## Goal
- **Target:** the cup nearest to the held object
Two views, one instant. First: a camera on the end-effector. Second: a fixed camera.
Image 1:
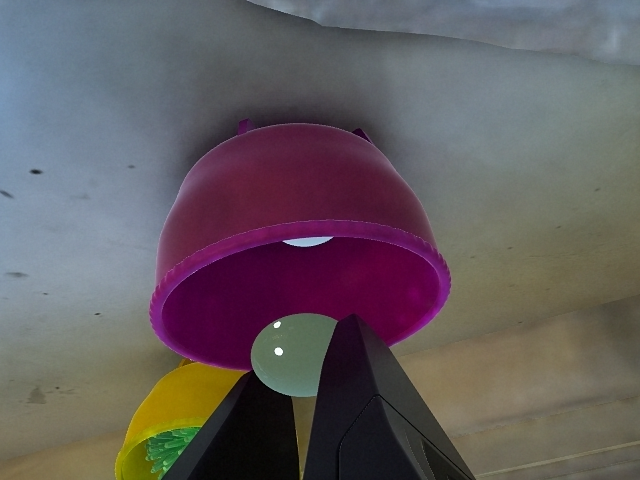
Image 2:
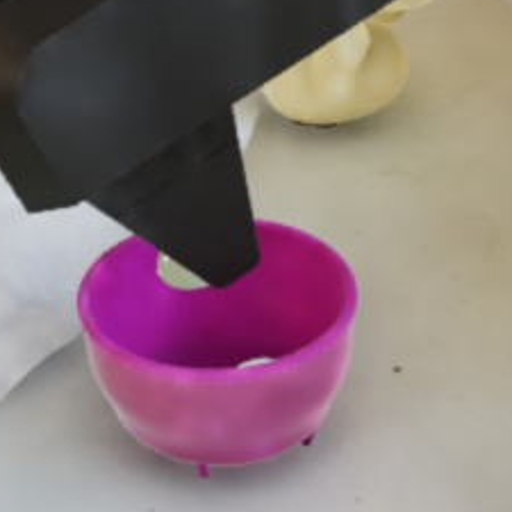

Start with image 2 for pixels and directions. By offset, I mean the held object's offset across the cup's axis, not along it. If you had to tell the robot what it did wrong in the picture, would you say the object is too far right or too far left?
I'd say it's too far left.
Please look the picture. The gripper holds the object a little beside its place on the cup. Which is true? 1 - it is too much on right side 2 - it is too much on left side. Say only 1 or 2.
2
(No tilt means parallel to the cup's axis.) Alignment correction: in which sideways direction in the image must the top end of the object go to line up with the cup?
Right
